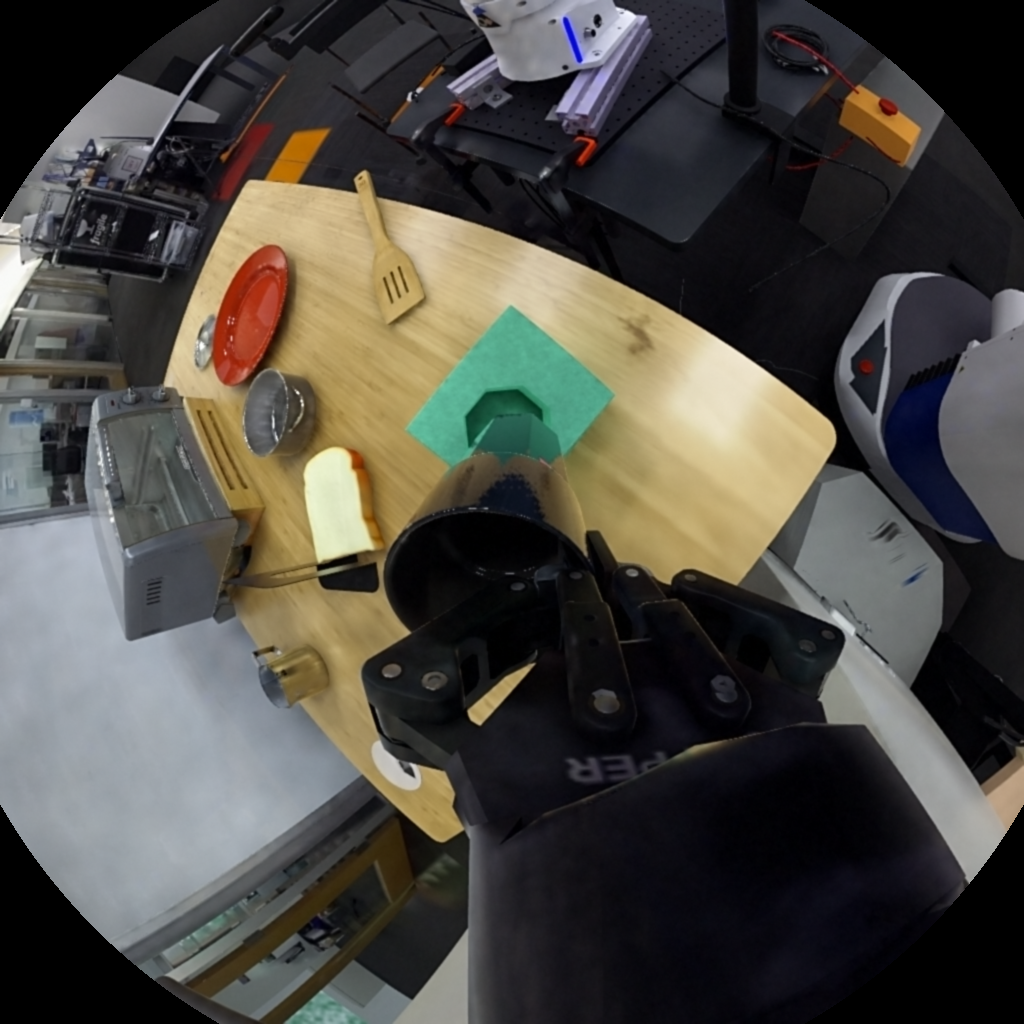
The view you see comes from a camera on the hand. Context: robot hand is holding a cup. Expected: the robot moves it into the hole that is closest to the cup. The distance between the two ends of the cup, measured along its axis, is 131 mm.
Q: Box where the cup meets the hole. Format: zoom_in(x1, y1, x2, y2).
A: zoom_in(400, 350, 700, 650)
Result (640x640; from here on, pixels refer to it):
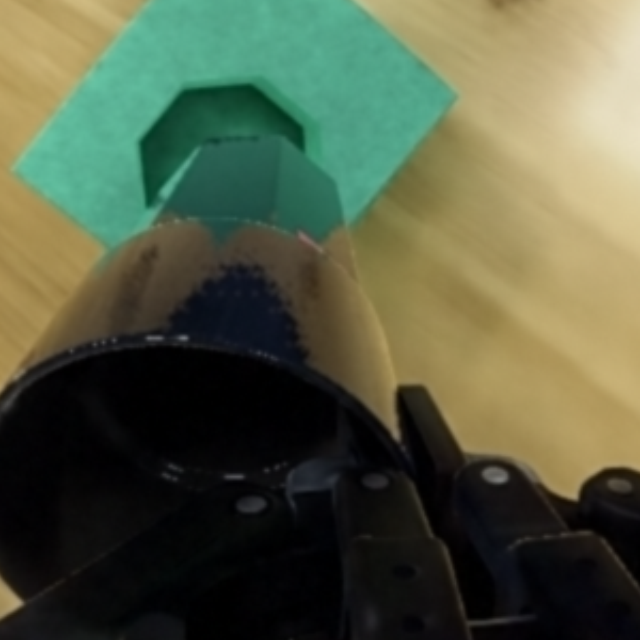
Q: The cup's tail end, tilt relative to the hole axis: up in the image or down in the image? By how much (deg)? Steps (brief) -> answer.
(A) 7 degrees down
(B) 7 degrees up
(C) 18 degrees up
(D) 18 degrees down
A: Leading end at (251, 218)
50 mm back along its center line: (234, 300)
If it were straight, that would be at (269, 236)
The difference has a component of 66.1 px down in the image
At about 4.18 px/mm, that's 66.1 / 4.18 = 15.8 mm
Its tail end leans asin(15.8 / 50) = 18° that way, so its leading end points up in the image
Answer: D
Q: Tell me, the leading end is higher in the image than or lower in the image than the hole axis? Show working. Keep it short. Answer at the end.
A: Leading end at (251, 218), hole at (231, 170)
Gap along the axis ≈ 27.4 mm
Pushed straight in, it lands at (243, 211)
Its miss has a component of 40.9 px down in the image
Scale that way ≈ 3.1 px/mm
Offset = 40.9 / 3.1 = 13.2 mm
Answer: lower
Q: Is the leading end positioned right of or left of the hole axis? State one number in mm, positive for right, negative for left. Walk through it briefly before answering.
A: Leading end at (251, 218), hole at (231, 170)
Gap along the axis ≈ 27.4 mm
Pushed straight in, it lands at (243, 211)
Its miss has a component of 12.5 px right
Scale that way ≈ 3.11 px/mm
Offset = 12.5 / 3.11 = 4.0 mm
Answer: 4.0
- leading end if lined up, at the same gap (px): (237, 173)
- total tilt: 21 degrees
